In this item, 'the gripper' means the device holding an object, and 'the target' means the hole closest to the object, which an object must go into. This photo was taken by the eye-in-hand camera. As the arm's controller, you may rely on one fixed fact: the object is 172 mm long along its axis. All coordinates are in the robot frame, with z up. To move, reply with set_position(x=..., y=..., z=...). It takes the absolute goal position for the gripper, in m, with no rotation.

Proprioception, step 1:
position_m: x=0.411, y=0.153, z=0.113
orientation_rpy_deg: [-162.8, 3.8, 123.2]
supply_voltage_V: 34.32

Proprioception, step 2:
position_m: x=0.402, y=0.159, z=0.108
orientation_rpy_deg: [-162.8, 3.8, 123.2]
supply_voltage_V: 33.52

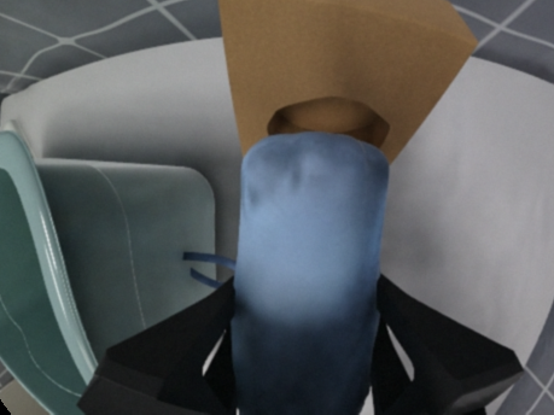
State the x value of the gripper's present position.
0.402 m
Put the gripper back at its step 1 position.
set_position(x=0.411, y=0.153, z=0.113)
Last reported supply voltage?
33.52 V
